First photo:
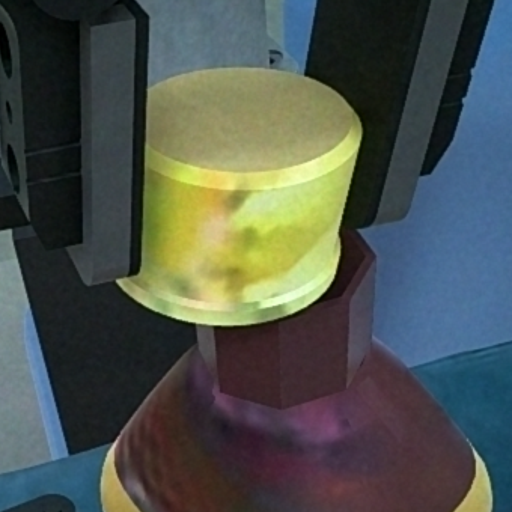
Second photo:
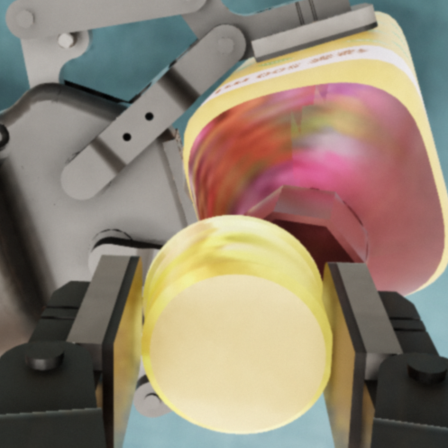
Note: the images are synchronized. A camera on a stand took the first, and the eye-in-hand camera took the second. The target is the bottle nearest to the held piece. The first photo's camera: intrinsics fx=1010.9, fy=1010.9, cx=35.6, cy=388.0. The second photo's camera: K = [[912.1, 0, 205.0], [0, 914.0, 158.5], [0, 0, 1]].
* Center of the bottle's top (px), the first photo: [280, 258]
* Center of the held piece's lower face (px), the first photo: [220, 255]
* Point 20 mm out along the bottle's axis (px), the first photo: [277, 148]
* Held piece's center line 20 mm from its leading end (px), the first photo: [234, 133]
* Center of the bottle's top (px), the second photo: [293, 279]
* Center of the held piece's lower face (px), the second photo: [233, 298]
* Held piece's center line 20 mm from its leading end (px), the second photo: [234, 346]
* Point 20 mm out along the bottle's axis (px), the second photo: [282, 323]
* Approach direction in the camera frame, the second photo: [0.18, -0.24, 0.95]
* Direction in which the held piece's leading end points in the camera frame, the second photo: [0.02, -0.25, 0.97]
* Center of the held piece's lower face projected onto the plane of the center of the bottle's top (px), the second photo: [238, 285]
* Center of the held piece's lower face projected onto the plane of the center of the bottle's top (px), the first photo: [222, 288]
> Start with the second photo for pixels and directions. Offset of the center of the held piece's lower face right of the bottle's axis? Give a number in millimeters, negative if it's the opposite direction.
-9.5
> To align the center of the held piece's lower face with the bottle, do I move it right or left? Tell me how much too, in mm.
Right, 9.5 mm
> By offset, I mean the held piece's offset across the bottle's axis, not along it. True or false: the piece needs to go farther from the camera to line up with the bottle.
False
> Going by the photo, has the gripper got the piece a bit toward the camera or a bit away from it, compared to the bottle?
A bit away from the camera, 4.6 mm.
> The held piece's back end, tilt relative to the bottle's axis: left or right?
Right
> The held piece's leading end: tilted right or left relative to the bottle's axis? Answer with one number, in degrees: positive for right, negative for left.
-9
